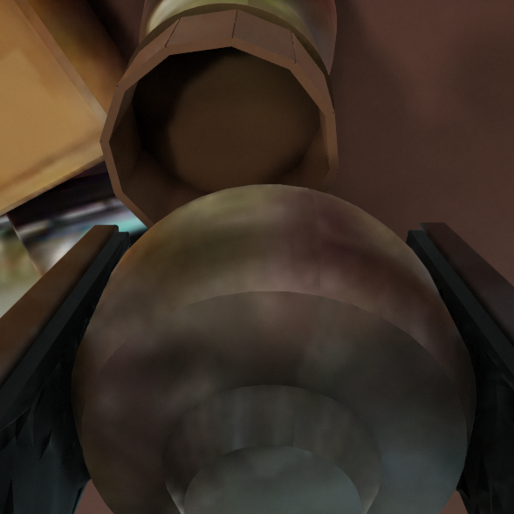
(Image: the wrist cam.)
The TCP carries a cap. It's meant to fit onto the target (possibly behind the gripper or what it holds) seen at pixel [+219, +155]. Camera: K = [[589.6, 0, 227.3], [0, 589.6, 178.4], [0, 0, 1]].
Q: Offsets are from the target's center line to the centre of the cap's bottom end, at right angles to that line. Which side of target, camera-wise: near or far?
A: Far.

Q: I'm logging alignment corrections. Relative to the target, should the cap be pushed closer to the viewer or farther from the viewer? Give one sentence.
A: It should be pushed closer to the viewer.

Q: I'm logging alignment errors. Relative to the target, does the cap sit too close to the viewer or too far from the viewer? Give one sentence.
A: It sits too far from the viewer.

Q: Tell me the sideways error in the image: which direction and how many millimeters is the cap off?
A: Right, 8.3 mm

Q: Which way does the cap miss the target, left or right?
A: right

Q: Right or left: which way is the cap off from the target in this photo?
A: It's off to the right.

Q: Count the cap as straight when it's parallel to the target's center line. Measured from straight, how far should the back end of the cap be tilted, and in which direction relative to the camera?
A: 6°, away from the camera
